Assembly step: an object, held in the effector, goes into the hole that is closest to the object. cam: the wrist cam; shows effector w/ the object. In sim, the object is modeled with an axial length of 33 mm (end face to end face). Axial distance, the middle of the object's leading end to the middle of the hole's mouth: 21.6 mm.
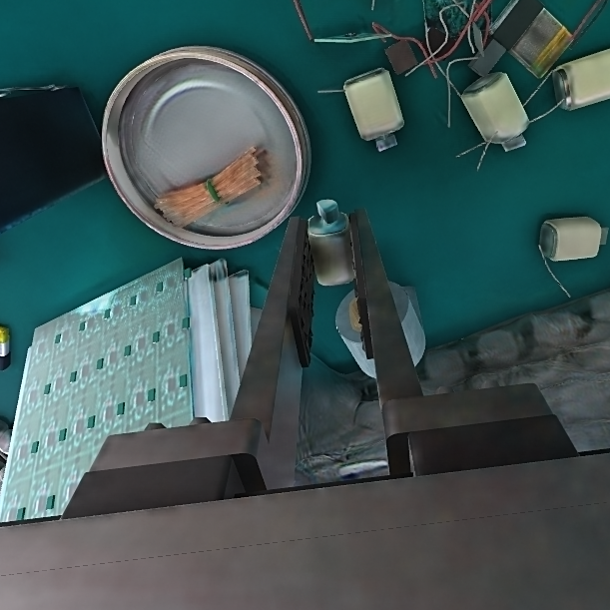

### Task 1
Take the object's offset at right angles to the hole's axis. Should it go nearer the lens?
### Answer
Yes

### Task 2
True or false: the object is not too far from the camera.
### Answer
False

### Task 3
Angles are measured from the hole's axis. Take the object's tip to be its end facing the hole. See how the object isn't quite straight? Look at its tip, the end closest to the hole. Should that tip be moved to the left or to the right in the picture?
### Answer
Right
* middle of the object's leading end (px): (336,274)
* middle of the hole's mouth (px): (371,309)
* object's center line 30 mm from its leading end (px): (326,212)
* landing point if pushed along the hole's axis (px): (355,309)
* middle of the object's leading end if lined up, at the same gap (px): (352,274)
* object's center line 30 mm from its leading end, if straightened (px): (305,217)
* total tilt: 15°
